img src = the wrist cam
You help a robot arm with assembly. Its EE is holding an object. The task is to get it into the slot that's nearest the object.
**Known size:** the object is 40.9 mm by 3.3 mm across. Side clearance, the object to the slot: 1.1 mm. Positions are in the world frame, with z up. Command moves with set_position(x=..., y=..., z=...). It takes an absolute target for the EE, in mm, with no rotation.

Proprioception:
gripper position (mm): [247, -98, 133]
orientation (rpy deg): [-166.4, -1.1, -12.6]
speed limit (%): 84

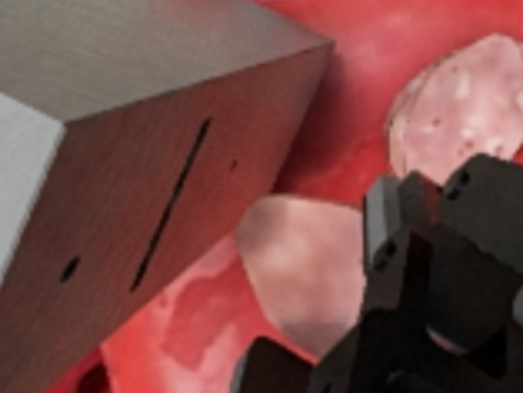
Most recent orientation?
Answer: [-166.4, -1.1, -12.6]
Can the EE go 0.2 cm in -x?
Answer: set_position(x=245, y=-98, z=133)
